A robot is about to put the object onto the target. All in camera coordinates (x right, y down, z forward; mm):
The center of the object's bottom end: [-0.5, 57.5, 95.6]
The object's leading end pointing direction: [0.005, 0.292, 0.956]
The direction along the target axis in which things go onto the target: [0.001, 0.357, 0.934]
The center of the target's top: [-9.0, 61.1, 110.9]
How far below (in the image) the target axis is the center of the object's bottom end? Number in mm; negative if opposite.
2
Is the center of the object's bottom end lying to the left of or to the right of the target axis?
right
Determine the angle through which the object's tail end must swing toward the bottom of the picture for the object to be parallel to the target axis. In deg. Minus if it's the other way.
-4
